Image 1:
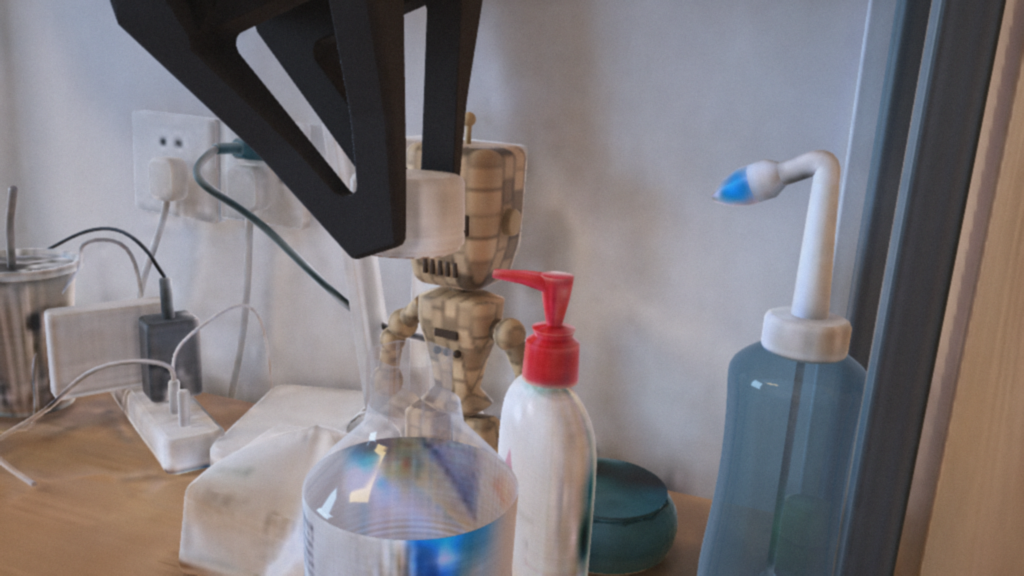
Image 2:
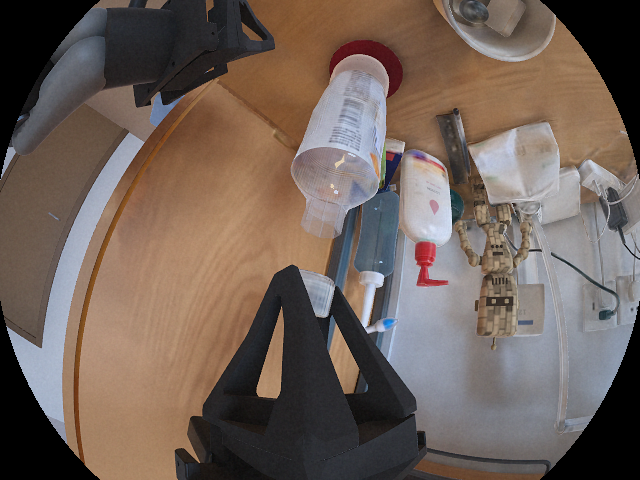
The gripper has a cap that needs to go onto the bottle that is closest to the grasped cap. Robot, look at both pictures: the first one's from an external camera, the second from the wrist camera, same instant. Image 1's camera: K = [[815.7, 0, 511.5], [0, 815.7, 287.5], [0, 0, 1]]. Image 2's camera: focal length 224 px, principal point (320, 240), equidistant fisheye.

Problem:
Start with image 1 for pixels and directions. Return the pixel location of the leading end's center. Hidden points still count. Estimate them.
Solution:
(407, 249)
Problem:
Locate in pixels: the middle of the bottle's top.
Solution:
(410, 353)
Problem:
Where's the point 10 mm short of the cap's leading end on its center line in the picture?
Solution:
(407, 210)
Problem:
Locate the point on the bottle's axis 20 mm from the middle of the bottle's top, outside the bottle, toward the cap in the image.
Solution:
(412, 281)
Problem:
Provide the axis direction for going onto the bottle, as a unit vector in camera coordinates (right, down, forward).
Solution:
[-0.06, 0.97, 0.25]
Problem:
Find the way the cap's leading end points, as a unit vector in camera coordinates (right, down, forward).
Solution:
[-0.04, 0.97, 0.23]
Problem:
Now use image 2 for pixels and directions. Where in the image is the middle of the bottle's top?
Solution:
(320, 229)
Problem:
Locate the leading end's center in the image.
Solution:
(308, 276)
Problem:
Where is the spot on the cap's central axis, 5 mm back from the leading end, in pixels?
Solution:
(306, 285)
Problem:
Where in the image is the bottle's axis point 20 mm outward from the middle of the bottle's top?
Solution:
(311, 262)
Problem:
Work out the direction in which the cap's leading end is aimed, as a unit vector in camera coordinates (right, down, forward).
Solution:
[0.22, -0.90, 0.38]
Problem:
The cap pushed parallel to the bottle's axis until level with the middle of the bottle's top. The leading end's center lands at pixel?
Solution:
(321, 228)
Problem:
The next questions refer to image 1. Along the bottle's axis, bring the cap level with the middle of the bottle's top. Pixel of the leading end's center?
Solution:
(404, 353)
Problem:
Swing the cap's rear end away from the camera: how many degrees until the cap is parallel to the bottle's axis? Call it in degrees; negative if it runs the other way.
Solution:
-1
